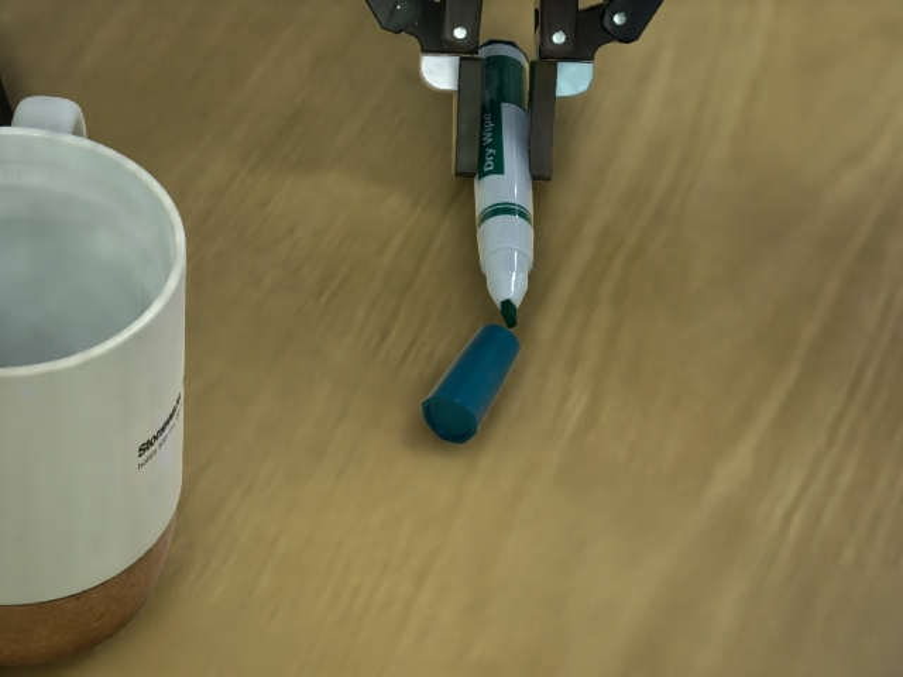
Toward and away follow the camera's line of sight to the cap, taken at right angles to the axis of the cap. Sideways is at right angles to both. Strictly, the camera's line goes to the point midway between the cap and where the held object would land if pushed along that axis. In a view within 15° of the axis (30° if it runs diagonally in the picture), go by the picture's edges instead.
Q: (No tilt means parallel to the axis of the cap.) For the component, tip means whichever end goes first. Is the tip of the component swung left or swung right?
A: It's swung right.
